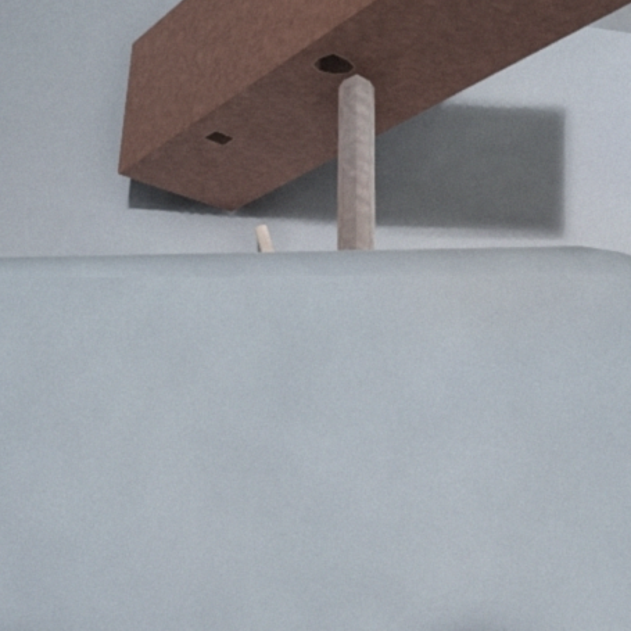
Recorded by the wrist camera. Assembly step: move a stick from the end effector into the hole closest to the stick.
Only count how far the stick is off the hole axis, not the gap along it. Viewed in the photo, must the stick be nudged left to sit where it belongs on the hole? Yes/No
Yes

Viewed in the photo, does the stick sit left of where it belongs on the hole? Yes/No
No

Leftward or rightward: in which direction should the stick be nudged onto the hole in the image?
Leftward

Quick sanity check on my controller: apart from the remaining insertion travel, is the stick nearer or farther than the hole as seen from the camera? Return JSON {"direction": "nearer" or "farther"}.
{"direction": "farther"}

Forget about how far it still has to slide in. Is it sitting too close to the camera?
No

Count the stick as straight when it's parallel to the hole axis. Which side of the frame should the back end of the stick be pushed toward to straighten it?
Left

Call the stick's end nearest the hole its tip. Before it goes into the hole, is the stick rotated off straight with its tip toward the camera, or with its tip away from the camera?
It's rotated with its tip away from the camera.
